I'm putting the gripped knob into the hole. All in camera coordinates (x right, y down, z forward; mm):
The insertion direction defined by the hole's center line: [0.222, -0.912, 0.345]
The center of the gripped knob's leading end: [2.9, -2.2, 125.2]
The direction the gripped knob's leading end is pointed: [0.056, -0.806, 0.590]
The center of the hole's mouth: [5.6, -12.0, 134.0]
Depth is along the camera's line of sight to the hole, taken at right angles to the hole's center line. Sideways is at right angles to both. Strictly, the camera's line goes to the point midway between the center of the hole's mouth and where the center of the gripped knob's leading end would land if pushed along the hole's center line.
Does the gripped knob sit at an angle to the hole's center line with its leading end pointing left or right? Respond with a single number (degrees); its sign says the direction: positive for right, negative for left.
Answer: -8
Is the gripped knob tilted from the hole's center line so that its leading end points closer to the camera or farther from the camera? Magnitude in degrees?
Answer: farther, 16 degrees
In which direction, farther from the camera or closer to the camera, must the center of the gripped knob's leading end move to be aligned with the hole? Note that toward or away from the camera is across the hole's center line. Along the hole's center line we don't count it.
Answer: farther
